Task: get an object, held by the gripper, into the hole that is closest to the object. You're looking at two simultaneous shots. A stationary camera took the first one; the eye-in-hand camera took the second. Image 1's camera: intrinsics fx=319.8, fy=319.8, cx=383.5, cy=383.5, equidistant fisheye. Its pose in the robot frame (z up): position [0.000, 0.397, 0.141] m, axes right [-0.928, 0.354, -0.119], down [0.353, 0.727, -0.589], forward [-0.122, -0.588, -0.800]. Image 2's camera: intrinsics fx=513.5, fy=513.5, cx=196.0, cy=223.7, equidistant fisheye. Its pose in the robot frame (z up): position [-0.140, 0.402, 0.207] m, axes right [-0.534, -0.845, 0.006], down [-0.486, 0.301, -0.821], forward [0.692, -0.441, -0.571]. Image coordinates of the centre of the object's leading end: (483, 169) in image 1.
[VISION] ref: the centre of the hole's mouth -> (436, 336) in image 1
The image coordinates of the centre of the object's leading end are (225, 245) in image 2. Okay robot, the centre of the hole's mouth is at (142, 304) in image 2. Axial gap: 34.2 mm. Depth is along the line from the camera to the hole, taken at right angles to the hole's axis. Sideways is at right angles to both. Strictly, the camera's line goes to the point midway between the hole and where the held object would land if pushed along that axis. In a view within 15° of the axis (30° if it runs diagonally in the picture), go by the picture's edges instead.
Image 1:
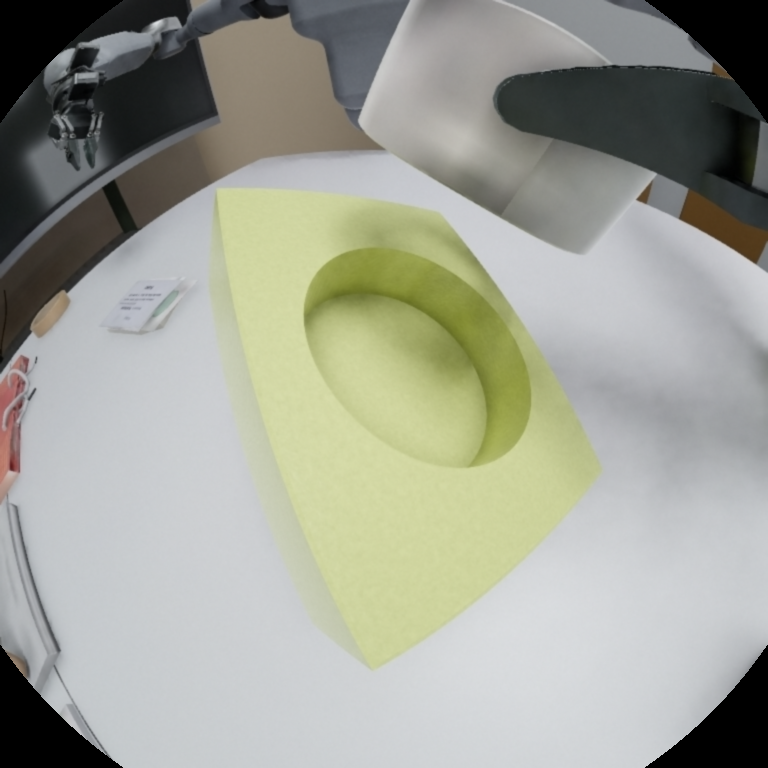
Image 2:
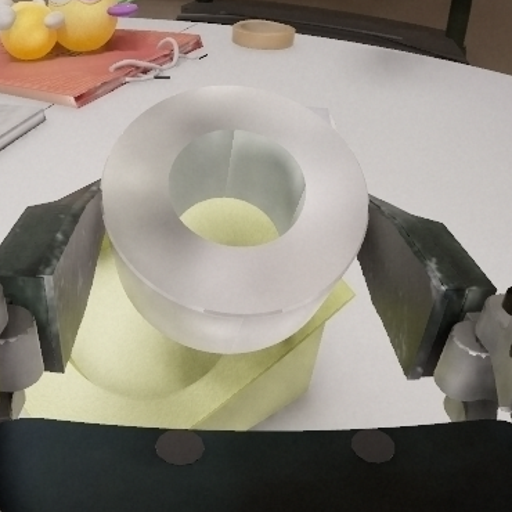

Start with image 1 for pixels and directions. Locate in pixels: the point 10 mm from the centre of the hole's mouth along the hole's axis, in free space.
(459, 310)
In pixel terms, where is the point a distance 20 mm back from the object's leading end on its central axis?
(524, 104)
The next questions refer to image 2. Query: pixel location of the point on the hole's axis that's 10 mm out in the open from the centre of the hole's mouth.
(140, 296)
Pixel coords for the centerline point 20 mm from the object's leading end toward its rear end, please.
(232, 211)
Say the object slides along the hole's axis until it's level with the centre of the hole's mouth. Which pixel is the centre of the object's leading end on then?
(216, 281)
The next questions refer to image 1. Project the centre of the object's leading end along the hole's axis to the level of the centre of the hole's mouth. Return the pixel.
(416, 264)
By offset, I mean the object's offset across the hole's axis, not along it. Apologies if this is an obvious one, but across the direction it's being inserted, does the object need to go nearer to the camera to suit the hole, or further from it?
nearer
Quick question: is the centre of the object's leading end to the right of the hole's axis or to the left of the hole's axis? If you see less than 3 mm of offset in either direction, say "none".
left
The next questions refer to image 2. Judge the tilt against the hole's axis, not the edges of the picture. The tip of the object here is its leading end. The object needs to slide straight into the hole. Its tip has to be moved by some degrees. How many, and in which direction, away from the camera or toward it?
4 degrees, away from the camera.
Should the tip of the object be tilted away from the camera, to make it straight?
Yes
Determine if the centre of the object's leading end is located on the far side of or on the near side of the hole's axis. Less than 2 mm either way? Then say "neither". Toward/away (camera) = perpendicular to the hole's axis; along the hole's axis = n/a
far side
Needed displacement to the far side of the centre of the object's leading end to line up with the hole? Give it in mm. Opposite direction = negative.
-9
